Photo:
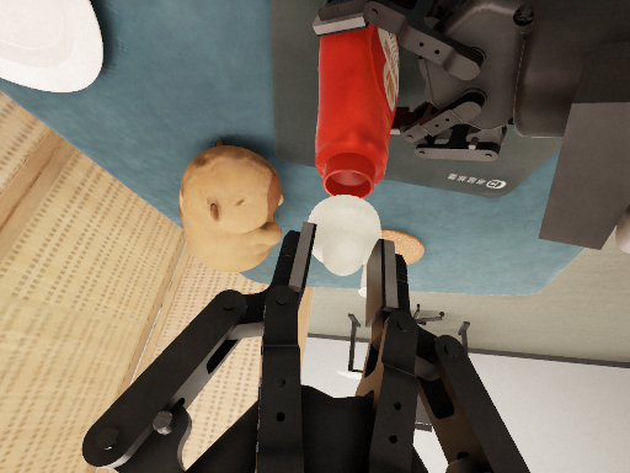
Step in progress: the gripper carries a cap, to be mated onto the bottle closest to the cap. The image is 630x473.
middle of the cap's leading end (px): (343, 226)
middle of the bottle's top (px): (348, 186)
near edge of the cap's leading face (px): (346, 194)
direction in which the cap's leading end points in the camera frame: [0.09, -0.57, 0.81]
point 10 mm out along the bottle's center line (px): (346, 200)

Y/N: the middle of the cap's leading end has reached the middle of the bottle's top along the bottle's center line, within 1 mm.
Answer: no
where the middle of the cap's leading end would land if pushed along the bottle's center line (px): (348, 186)

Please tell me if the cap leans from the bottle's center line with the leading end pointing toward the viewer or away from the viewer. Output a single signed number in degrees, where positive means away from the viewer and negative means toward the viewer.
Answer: 28

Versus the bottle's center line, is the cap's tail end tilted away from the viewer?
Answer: no

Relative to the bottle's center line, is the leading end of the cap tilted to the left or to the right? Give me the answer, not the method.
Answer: left

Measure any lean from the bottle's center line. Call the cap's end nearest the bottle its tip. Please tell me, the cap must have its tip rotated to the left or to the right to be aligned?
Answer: To the right.
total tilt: 28°
